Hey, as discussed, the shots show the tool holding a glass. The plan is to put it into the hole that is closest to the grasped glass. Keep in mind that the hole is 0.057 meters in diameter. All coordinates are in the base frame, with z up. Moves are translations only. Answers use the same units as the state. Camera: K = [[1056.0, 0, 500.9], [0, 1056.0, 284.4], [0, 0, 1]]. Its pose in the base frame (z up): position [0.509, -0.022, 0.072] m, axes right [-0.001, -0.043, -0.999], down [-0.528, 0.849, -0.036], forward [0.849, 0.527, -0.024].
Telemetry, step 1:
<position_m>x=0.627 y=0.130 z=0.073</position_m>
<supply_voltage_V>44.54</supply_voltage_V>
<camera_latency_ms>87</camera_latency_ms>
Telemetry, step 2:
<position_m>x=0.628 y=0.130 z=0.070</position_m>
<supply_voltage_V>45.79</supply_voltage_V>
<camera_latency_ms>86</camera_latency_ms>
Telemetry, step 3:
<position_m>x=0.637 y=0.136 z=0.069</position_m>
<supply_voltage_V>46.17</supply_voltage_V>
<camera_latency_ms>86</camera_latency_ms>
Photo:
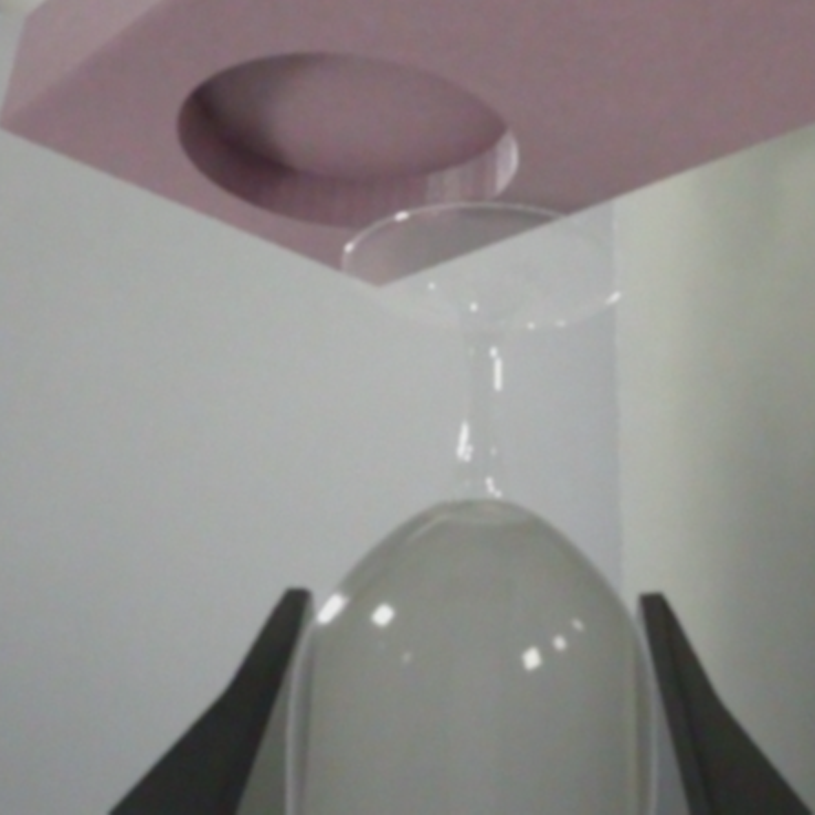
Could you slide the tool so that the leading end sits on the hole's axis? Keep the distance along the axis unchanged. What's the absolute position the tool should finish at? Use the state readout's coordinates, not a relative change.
x=0.618 y=0.109 z=0.093
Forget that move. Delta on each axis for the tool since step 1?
x=0.010 y=0.006 z=-0.004
